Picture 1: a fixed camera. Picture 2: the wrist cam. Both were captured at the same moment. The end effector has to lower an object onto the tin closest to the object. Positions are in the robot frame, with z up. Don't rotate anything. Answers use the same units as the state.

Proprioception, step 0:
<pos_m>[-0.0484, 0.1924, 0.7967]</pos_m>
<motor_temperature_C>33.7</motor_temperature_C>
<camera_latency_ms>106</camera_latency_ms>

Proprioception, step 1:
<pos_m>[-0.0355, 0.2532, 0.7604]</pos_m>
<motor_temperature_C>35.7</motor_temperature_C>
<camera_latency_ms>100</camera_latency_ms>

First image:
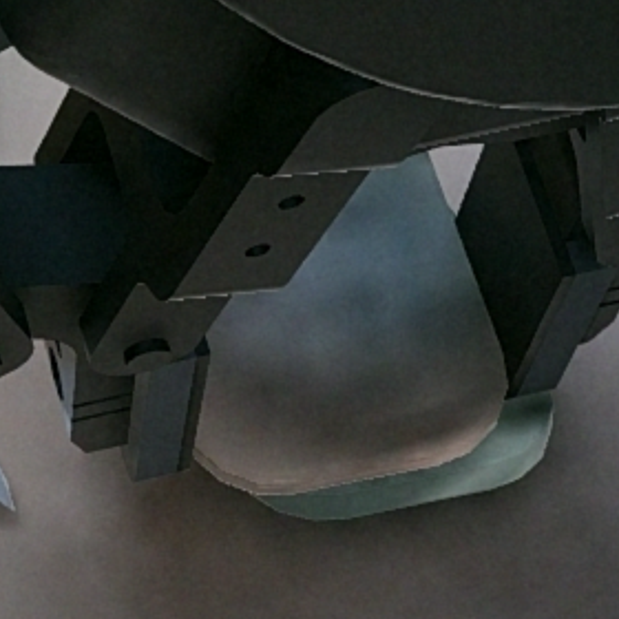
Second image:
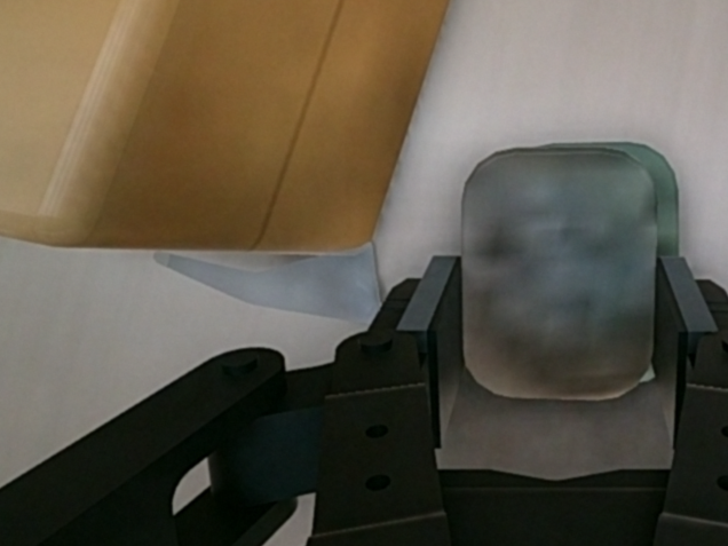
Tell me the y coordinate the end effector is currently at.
0.2532 m
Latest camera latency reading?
100 ms
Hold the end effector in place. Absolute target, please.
[-0.0355, 0.2532, 0.7604]
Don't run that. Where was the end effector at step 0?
[-0.0484, 0.1924, 0.7967]
